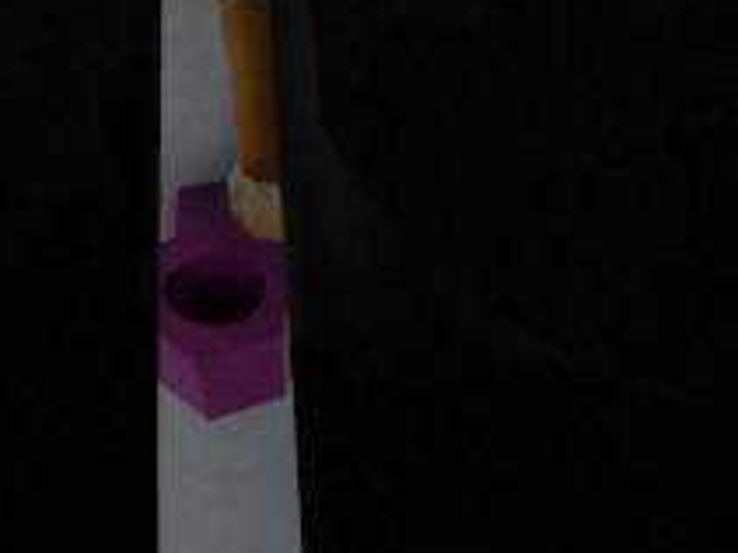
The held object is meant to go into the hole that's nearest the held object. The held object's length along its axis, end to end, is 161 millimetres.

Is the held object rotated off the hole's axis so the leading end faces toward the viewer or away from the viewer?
Away
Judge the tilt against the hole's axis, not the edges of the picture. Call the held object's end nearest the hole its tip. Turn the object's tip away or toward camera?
toward
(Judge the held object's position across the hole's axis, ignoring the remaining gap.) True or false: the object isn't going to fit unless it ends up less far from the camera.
True
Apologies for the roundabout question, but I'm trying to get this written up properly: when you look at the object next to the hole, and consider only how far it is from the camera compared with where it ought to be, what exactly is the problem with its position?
It's too far from the camera
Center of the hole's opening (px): [214, 289]
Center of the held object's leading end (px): [278, 225]
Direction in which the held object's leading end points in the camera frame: [0.07, 0.62, 0.78]
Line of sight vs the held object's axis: 29.9°
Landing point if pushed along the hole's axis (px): [283, 269]
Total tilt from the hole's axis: 3.7°
